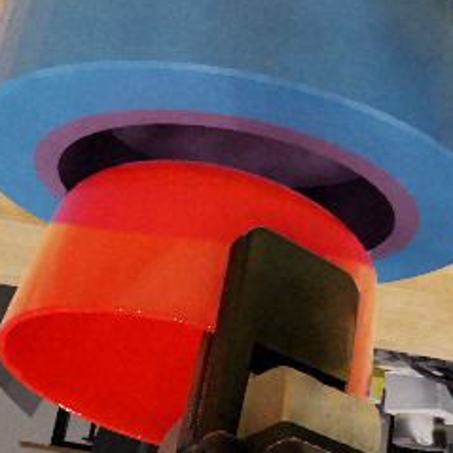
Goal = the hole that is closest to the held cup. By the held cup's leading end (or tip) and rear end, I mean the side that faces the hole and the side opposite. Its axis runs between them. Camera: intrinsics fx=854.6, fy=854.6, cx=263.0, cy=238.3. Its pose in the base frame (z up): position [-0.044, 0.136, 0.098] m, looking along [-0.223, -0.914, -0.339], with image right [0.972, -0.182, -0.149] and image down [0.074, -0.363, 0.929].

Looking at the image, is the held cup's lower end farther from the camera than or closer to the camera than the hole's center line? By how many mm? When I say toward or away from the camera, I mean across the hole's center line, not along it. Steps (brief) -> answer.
Leading end at (220, 246), hole at (226, 205)
Gap along the axis ≈ 8.2 mm
Pushed straight in, it lands at (226, 211)
Its miss has a component of 5.1 px farther from the camera
Scale that way ≈ 1.69 px/mm
Offset = 5.1 / 1.69 = 3.0 mm
=> 3.0 mm farther
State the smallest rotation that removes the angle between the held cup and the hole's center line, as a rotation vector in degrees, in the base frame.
[11, 1, 0]
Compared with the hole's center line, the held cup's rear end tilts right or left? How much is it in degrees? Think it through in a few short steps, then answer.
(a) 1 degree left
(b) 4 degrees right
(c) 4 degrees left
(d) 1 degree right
Leading end at (220, 246)
30 mm back along its center line: (185, 375)
If it were straight, that would be at (195, 384)
The difference has a component of 11.5 px left
At about 5.02 px/mm, that's 11.5 / 5.02 = 2.3 mm
Its rear end leans asin(2.3 / 30) = 4° that way, so its leading end points right
=> c
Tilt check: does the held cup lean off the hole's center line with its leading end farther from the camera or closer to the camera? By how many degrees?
10 degrees farther
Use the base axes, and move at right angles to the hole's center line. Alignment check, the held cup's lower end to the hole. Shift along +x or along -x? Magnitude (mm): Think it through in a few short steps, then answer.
Move right ≈ -0.3 mm, along [0.96, -0.29, 0.00]
Move farther from the camera ≈ -3.0 mm, along [-0.29, -0.96, 0.00]
x: -0.3 × 0.96 + -3.0 × -0.29 = 0.6 mm
=> 0.6 mm +x
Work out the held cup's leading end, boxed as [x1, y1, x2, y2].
[74, 153, 369, 316]
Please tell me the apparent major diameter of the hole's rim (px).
341
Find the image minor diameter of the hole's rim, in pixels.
128
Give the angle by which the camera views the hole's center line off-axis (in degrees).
68
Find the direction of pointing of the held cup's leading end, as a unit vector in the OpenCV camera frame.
[0.20, -0.84, 0.50]
